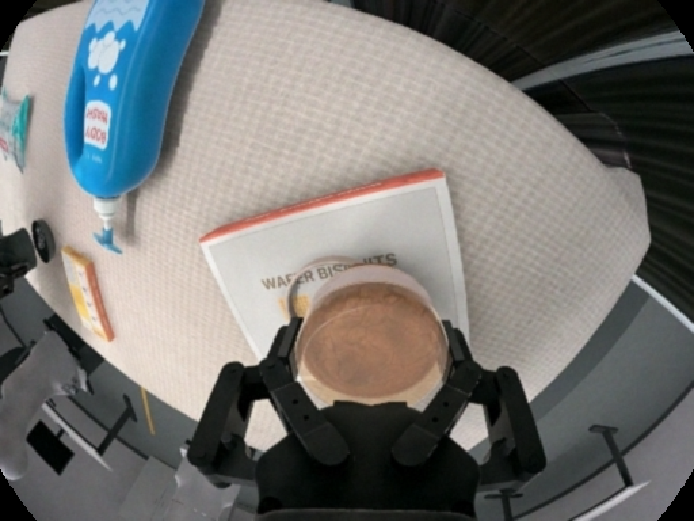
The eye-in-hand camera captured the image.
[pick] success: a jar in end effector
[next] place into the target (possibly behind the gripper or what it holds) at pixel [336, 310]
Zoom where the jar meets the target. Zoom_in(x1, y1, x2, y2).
zoom_in(260, 190, 540, 470)
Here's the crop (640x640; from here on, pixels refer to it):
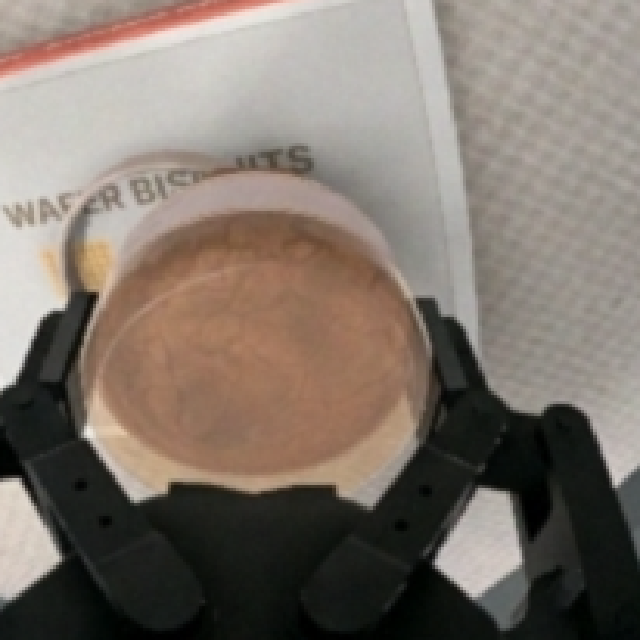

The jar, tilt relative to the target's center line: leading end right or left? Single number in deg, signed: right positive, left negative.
-2

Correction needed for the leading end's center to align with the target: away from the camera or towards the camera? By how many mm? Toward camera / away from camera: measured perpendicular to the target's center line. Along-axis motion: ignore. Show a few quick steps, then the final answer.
Leading end at (253, 280), target at (175, 276)
Gap along the axis ≈ 8.9 mm
Pushed straight in, it lands at (254, 264)
Its miss has a component of 25.5 px towards the camera
Scale that way ≈ 2.52 px/mm
Offset = 25.5 / 2.52 = 10.1 mm
=> 10.1 mm away

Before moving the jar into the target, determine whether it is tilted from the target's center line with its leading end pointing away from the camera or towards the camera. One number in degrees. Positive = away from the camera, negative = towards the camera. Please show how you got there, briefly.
Leading end at (253, 280)
50 mm back along its center line: (254, 377)
If it were straight, that would be at (243, 393)
The difference has a component of 17.0 px towards the camera
At about 2.91 px/mm, that's 17.0 / 2.91 = 5.8 mm
Its back end leans asin(5.8 / 50) = 7° that way, so its leading end points away from the camera
=> 7

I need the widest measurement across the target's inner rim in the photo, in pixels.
232

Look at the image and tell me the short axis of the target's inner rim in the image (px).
188

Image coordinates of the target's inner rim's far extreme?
(164, 361)

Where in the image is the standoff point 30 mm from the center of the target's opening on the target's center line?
(160, 333)

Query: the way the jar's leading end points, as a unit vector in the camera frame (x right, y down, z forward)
[0.07, -0.31, 0.95]
